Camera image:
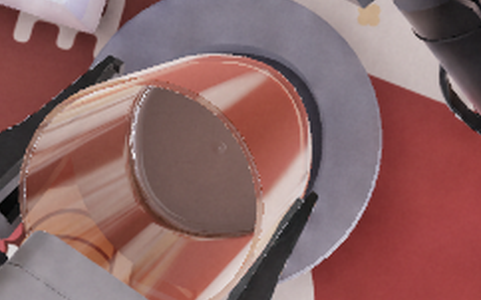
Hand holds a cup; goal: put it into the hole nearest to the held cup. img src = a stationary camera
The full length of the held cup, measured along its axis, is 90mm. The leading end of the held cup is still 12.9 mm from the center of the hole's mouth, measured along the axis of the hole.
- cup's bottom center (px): [220, 146]
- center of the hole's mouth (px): [227, 138]
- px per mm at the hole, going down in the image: 2.9
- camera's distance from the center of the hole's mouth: 49.3 cm
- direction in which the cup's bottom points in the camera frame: [0.10, -0.16, 0.98]
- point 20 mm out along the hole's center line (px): [223, 132]
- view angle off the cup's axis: 17°
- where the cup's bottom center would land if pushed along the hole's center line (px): [223, 149]
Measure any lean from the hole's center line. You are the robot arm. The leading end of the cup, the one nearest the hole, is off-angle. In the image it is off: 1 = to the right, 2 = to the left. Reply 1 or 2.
1
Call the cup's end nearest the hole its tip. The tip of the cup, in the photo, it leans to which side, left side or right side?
right
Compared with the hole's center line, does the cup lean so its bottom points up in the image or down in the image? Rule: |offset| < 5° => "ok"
up
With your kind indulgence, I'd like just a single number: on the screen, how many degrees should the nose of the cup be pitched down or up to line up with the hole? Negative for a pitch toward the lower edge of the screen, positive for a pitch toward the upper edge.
-15°
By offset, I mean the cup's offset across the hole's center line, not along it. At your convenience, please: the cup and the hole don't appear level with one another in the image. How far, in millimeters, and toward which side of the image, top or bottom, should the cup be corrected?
Toward the top, 4.0 mm
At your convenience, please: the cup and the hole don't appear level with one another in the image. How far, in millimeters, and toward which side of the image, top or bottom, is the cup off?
Toward the bottom, 4.0 mm
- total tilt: 18°
